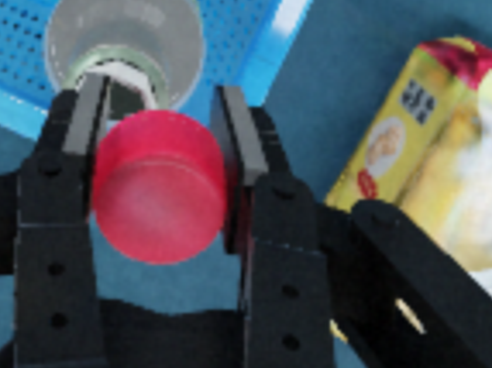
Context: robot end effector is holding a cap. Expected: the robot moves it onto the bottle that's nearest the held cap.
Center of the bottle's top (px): (110, 118)
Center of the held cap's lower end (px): (159, 165)
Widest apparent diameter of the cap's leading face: 127 px
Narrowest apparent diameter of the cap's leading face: 110 px
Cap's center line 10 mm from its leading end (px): (159, 194)
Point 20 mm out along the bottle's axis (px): (104, 152)
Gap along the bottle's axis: 25.0 mm
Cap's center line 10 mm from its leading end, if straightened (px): (159, 187)
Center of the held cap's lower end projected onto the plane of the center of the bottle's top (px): (159, 121)
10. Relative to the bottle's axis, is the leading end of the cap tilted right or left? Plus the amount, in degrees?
1.4 deg left
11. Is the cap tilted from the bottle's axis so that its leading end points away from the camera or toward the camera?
Toward
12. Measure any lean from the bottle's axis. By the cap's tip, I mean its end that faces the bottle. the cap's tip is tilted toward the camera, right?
yes
